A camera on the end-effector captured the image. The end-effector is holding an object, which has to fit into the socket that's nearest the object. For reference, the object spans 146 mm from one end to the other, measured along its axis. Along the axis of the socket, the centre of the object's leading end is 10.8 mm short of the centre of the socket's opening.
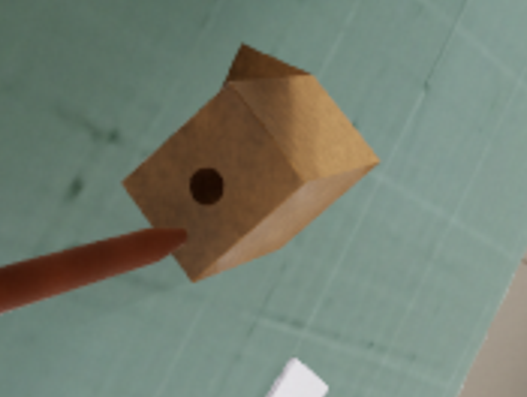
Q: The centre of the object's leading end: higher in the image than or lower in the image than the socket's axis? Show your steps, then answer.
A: Leading end at (179, 236), socket at (206, 186)
Gap along the axis ≈ 10.8 mm
Pushed straight in, it lands at (204, 229)
Its miss has a component of 40.5 px toward the bottom of the picture
Scale that way ≈ 5.01 px/mm
Offset = 40.5 / 5.01 = 8.1 mm
Answer: lower
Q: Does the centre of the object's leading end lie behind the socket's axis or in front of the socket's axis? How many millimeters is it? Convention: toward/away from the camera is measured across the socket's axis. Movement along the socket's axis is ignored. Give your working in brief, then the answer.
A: Leading end at (179, 236), socket at (206, 186)
Gap along the axis ≈ 10.8 mm
Pushed straight in, it lands at (204, 229)
Its miss has a component of 13.5 px away from the viewer
Scale that way ≈ 4.46 px/mm
Offset = 13.5 / 4.46 = 3.0 mm
Answer: behind, 3.0 mm
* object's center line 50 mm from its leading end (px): (41, 280)
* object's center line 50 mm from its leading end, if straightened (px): (39, 280)
